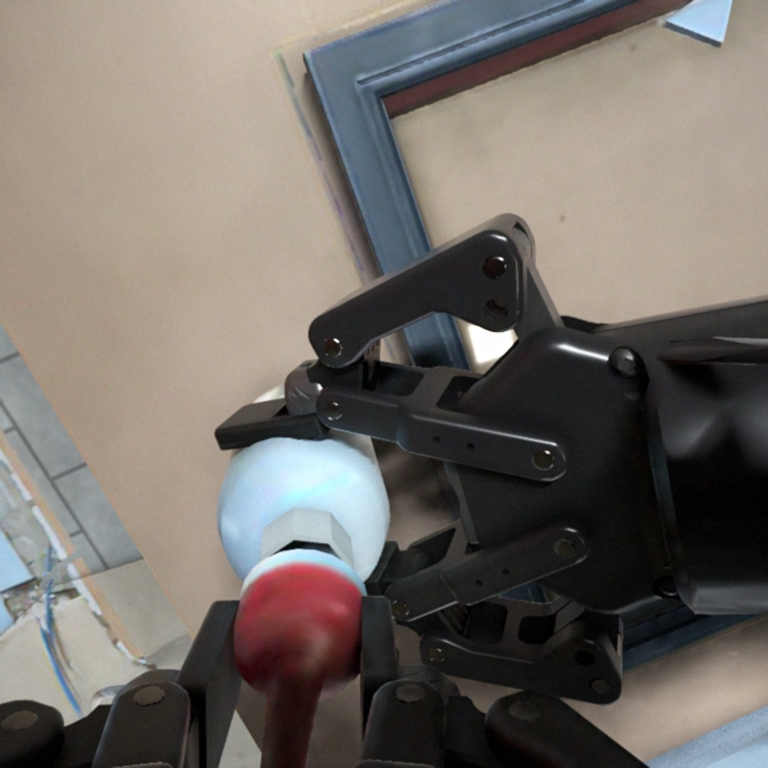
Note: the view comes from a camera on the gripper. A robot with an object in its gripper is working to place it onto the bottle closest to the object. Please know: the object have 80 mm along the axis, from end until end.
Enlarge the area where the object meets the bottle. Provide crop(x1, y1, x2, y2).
crop(160, 438, 490, 768)
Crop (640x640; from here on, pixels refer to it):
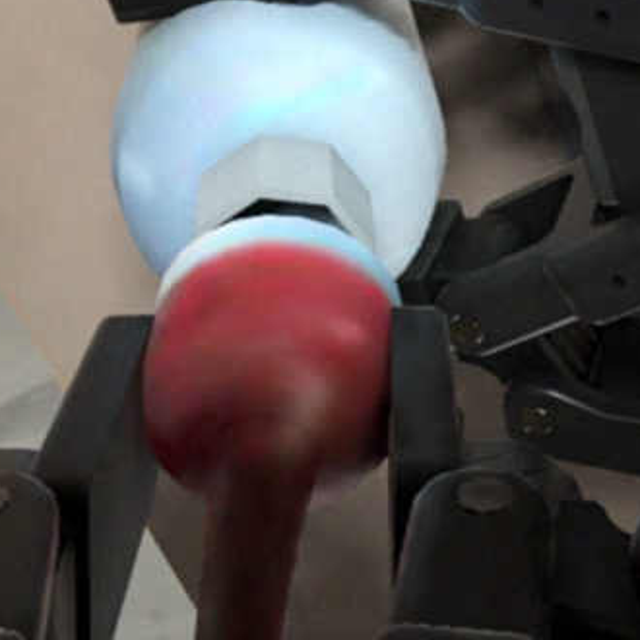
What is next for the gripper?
Tilt the object's back end 4° right and 5° to the near side, pivoting on its leading end. Shift the object 2.1 mm to the near side. Then guide it straight on.
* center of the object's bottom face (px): [280, 316]
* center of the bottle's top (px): [280, 274]
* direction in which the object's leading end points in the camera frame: [-0.03, -0.35, 0.94]
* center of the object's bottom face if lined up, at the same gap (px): [280, 302]
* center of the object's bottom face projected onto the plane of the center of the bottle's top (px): [280, 288]
